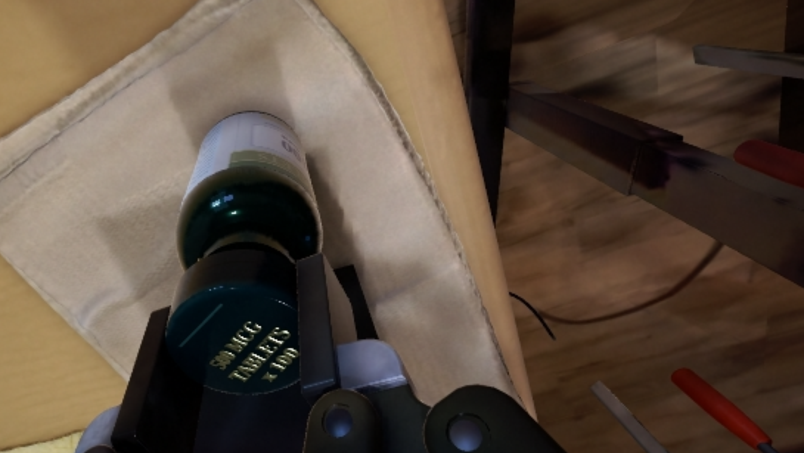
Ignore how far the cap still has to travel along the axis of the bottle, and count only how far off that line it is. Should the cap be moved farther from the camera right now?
No

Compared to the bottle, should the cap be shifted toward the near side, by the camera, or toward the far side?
Toward the near side, 1.7 mm.

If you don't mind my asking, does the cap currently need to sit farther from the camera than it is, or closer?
closer

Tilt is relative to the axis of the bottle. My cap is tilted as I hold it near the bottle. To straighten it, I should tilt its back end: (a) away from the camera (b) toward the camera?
b
